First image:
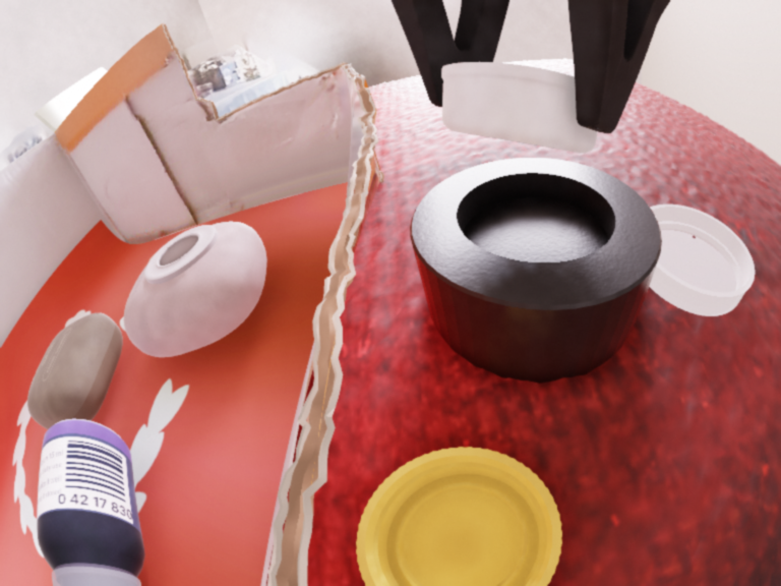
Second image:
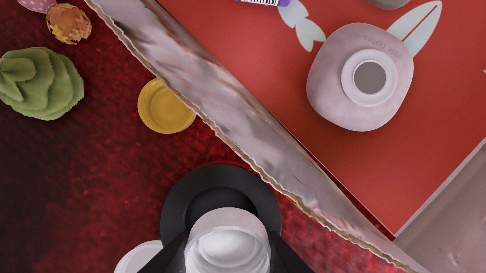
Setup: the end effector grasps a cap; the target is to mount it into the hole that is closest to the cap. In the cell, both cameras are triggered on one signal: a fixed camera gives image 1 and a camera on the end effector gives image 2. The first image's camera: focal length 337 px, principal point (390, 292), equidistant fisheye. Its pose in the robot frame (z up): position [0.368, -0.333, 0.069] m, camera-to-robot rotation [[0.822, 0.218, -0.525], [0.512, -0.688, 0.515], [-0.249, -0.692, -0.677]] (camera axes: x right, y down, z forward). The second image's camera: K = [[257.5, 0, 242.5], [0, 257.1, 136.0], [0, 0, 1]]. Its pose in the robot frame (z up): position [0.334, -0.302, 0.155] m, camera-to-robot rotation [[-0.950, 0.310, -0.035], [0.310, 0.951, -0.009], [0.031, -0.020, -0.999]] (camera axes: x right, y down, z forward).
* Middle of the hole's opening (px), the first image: (536, 209)
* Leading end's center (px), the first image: (518, 138)
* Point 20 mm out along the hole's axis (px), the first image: (533, 128)
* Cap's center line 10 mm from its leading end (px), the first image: (522, 94)
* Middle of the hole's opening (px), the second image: (220, 224)
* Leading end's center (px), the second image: (228, 237)
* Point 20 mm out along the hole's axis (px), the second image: (218, 239)
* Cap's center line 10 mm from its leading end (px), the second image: (228, 255)
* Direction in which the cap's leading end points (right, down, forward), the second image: [-0.03, -0.34, 0.94]
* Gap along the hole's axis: 17 mm
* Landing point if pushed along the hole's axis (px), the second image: (229, 225)
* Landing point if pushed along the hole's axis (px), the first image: (521, 203)

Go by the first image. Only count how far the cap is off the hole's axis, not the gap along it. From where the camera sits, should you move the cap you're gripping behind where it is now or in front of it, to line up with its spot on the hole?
In front

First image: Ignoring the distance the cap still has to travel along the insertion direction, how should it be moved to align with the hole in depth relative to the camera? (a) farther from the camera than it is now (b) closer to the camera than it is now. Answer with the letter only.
b

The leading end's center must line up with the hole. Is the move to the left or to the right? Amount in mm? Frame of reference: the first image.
Right, 4 mm

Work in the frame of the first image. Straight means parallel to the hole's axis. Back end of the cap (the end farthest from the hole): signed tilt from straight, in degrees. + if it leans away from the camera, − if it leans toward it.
18°

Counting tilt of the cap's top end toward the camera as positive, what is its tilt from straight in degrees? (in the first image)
-18°

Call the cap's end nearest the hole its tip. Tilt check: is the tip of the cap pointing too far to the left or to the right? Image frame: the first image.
left

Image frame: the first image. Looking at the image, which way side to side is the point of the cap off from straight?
Left
